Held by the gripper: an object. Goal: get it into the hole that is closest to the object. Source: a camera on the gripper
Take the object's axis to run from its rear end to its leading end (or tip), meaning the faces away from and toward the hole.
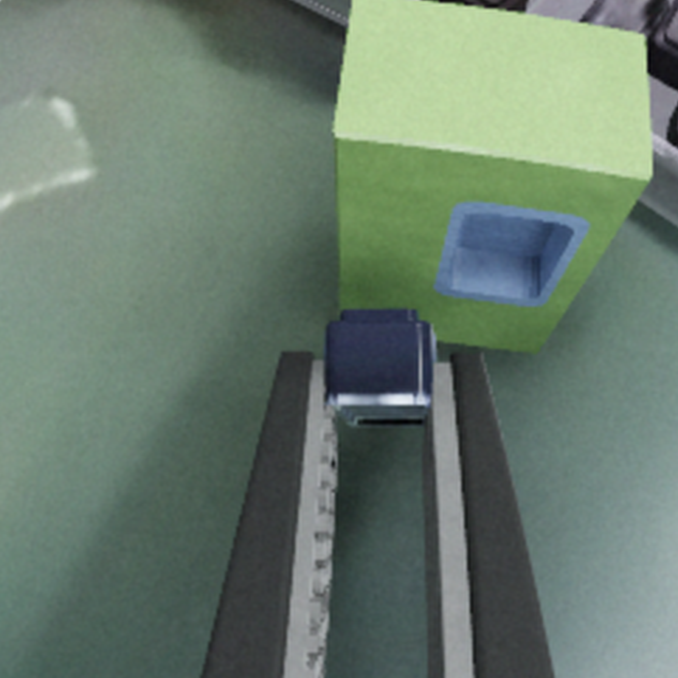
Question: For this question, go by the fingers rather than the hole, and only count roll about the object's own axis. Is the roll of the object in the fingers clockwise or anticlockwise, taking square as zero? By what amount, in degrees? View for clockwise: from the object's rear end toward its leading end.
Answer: Anticlockwise, 6°

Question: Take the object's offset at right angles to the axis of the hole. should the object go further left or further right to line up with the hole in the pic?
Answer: further right

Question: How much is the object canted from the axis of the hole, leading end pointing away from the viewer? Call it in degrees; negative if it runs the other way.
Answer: -7

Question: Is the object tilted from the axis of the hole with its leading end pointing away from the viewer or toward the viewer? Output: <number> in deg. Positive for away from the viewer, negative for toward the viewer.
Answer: -7

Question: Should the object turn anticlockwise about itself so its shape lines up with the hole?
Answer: No

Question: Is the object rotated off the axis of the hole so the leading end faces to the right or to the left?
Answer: Left

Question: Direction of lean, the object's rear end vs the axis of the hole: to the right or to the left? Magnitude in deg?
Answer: Right, 6°
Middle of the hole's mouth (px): (504, 260)
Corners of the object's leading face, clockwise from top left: (338, 308), (417, 307), (426, 343), (360, 344)
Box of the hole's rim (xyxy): [443, 210, 578, 301]
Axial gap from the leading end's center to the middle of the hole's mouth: 13.2 mm
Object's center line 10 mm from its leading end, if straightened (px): (378, 392)
